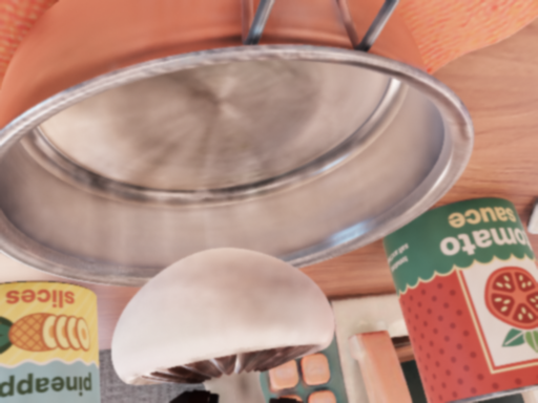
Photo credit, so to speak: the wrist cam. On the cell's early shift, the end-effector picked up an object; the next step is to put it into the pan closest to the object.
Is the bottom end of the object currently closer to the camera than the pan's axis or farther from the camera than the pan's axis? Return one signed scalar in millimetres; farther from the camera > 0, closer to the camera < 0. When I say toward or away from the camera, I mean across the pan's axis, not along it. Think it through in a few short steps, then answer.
Leading end at (213, 252), pan at (231, 213)
Gap along the axis ≈ 5.3 mm
Pushed straight in, it lands at (210, 229)
Its miss has a component of 12.9 px farther from the camera
Scale that way ≈ 1.82 px/mm
Offset = 12.9 / 1.82 = 7.1 mm
Answer: 7.1
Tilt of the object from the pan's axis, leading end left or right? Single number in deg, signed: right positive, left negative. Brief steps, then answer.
Leading end at (213, 252)
30 mm back along its center line: (234, 395)
If it were straight, that would be at (232, 395)
The difference has a component of 1.5 px right
At about 5.12 px/mm, that's 1.5 / 5.12 = 0.3 mm
Its tail end leans asin(0.3 / 30) = 1° that way, so its leading end points left
Answer: -1
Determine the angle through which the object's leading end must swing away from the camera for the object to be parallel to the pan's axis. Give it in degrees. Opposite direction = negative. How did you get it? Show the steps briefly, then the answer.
Leading end at (213, 252)
30 mm back along its center line: (234, 395)
If it were straight, that would be at (232, 395)
The difference has a component of 0.9 px farther from the camera
At about 0.5 px/mm, that's 0.9 / 0.5 = 1.8 mm
Its tail end leans asin(1.8 / 30) = 3° that way, so its leading end points closer to the camera
Answer: 3
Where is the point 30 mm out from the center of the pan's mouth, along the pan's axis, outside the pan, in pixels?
(254, 357)
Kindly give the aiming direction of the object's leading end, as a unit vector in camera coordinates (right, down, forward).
[-0.18, -0.91, 0.36]
